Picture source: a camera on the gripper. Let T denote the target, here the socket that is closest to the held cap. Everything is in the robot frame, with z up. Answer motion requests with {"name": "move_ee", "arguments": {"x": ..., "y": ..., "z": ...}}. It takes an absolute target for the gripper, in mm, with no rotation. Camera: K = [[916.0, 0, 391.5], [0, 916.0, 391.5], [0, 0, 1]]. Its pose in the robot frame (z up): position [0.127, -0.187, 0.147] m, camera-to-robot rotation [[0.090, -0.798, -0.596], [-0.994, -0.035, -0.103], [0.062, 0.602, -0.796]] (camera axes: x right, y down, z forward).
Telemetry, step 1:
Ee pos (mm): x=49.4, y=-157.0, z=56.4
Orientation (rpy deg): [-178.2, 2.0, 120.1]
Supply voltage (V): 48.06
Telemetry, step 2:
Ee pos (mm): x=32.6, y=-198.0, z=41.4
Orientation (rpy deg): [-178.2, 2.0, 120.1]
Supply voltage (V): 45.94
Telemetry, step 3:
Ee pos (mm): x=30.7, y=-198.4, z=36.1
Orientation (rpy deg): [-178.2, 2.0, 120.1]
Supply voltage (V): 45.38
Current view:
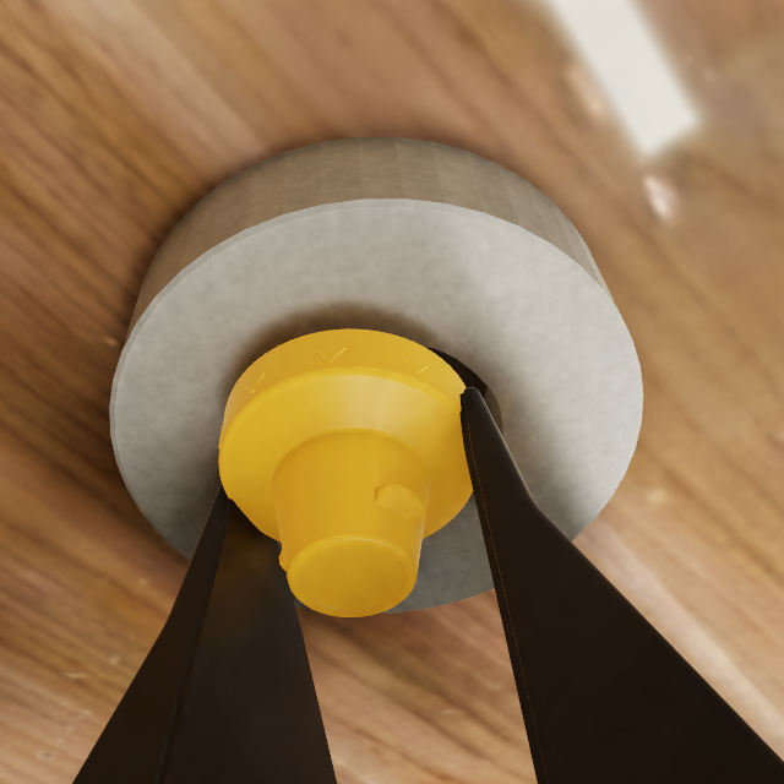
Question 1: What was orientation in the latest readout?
[-178.2, 2.0, 120.1]
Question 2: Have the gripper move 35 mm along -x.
{"name": "move_ee", "arguments": {"x": -4.3, "y": -198.4, "z": 36.1}}
